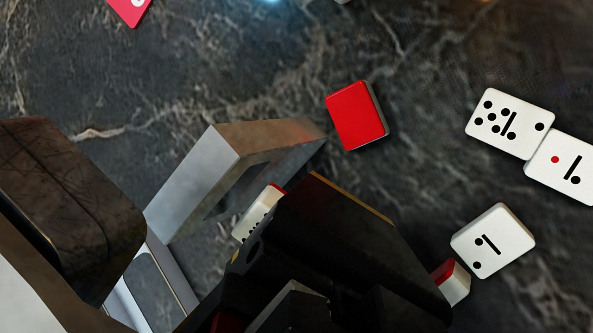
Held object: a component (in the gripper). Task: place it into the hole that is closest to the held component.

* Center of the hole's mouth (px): (236, 191)
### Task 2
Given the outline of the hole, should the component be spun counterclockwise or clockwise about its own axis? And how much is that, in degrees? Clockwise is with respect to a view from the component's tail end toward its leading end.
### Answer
21° clockwise
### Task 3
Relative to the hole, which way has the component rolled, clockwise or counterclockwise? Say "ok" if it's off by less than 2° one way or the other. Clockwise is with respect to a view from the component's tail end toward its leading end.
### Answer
Counterclockwise
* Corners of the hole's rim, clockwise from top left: (249, 166), (271, 160), (225, 212), (200, 222)
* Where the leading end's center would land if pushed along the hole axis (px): (235, 191)
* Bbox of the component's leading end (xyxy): [228, 179, 271, 234]
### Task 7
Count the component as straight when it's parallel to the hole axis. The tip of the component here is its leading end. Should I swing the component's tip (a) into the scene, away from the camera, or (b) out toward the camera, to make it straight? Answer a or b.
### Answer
a
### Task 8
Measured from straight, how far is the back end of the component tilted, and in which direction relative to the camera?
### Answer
14°, away from the camera
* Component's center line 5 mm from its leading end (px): (259, 215)
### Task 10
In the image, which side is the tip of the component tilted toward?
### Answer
Left
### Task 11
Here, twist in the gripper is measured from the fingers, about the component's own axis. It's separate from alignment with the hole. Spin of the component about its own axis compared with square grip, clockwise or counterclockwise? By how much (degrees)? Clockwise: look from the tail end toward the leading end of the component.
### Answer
21° counterclockwise
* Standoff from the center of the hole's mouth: 9 mm
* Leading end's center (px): (249, 208)
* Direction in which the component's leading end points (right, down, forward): [-0.80, -0.60, -0.08]
